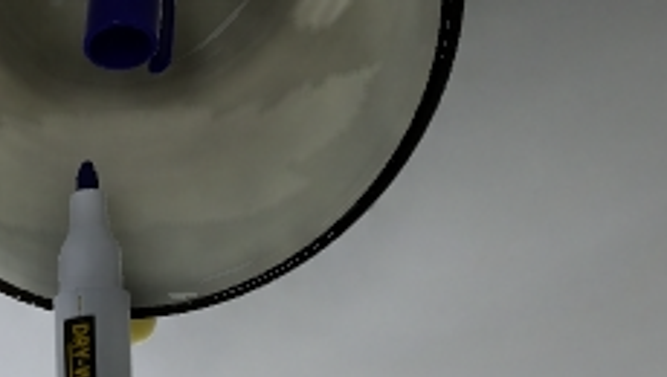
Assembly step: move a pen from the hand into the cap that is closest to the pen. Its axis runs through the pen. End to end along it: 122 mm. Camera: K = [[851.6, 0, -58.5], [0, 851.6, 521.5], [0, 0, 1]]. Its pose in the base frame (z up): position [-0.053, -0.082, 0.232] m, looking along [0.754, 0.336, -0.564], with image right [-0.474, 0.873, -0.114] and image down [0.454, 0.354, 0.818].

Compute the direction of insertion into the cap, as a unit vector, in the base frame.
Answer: [-0.43, -0.23, -0.87]

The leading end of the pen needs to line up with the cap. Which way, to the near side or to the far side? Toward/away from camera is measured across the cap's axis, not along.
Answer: far side

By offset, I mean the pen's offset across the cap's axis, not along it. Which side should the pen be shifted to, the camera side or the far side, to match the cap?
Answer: The far side, 3.2 mm.

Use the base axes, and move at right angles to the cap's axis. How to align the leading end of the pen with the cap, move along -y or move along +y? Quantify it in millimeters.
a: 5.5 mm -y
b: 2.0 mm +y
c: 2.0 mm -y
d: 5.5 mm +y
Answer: d

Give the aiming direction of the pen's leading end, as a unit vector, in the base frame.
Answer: [-0.40, -0.35, -0.85]

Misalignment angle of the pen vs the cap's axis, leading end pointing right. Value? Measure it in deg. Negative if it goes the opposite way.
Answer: -7

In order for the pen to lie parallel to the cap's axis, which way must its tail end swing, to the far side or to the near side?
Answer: near side

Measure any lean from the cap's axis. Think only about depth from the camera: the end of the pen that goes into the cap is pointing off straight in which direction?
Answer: Toward the camera

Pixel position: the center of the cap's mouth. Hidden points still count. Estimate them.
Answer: (120, 47)

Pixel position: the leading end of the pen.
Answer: (86, 160)

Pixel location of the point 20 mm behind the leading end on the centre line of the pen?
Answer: (89, 256)

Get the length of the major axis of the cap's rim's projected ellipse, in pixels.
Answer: 64

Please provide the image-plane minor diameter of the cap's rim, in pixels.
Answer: 41

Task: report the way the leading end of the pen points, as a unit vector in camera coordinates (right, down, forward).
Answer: [-0.02, -1.00, 0.06]

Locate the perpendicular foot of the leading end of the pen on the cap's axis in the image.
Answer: (109, 169)

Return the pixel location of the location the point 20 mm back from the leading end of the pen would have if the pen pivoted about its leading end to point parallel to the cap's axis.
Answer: (77, 255)

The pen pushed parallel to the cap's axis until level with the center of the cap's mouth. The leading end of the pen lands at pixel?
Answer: (98, 37)

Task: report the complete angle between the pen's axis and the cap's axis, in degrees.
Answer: 8

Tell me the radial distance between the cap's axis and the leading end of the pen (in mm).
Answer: 5.7
